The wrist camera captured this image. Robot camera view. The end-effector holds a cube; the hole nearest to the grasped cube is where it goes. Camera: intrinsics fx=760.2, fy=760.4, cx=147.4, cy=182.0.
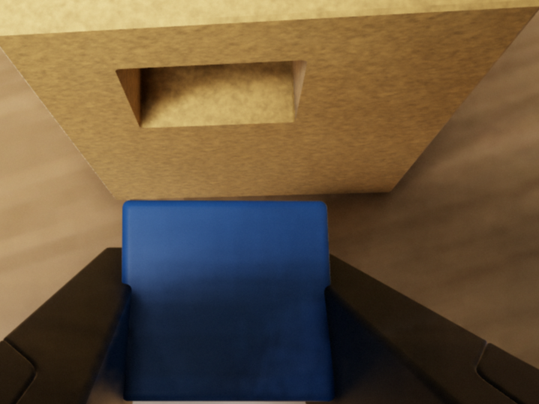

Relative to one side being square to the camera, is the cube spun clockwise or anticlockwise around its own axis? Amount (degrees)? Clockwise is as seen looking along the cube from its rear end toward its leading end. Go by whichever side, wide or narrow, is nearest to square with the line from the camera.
clockwise, 6 degrees
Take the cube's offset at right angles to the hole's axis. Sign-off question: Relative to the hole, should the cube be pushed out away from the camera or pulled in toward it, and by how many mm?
Out away from the camera, 6 mm
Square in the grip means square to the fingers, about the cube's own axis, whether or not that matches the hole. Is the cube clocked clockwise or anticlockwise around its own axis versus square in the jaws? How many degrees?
anticlockwise, 1 degree
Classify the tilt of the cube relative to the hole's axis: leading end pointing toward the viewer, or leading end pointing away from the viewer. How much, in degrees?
toward, 2 degrees
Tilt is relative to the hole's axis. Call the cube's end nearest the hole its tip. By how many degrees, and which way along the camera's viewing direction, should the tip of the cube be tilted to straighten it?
2° away from the camera
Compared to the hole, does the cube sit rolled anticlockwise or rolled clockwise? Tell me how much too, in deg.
clockwise, 8 degrees
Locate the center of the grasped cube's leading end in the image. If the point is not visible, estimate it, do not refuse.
[215, 216]
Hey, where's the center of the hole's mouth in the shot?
[213, 98]
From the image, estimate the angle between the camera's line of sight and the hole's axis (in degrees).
70 degrees
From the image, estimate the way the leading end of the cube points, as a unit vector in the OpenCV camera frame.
[0.00, -0.98, 0.20]
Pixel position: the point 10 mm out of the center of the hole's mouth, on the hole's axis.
[214, 160]
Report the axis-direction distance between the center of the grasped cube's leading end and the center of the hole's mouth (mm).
20 mm
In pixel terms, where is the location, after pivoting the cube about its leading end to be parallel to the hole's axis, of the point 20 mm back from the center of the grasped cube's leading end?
[218, 362]
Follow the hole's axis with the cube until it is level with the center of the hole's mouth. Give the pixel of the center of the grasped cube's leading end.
[212, 83]
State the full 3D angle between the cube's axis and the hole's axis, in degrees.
2 degrees
